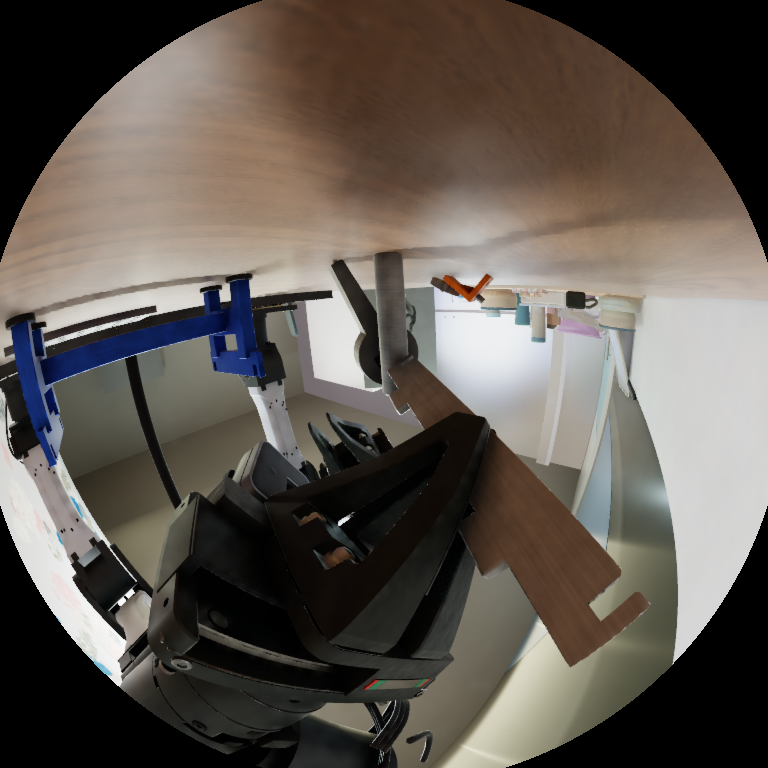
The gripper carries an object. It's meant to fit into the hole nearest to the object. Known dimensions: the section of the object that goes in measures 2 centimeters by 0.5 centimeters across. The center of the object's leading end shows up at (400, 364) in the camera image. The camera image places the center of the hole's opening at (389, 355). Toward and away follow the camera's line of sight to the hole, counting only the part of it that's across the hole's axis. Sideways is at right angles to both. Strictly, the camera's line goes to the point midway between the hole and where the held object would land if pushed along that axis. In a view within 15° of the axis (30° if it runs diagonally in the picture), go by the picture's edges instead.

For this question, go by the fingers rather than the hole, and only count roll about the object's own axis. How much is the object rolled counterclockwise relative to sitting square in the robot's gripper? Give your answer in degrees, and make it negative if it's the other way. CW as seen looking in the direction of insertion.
+1

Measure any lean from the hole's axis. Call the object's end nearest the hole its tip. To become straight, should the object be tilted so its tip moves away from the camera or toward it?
It should be tilted so its tip moves toward the camera.

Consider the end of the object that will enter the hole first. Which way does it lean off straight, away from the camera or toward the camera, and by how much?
Away from the camera, 2°

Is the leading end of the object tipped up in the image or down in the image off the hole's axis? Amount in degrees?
up, 7°

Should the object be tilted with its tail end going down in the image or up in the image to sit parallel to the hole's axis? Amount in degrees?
up, 7°

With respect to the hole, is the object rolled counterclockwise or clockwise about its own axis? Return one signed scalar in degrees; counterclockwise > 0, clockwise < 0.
+7

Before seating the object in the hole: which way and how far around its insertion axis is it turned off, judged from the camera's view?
counterclockwise 7°

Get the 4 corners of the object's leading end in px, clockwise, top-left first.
(386, 370), (410, 353), (414, 358), (390, 376)

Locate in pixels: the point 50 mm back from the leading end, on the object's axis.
(423, 392)

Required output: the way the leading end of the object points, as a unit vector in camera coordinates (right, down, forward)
[-0.19, -0.35, 0.92]

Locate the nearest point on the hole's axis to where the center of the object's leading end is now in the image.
(401, 362)

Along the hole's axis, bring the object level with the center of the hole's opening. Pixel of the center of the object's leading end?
(388, 357)

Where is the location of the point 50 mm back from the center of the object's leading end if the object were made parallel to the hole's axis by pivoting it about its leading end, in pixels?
(431, 384)

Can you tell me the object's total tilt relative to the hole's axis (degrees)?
7°
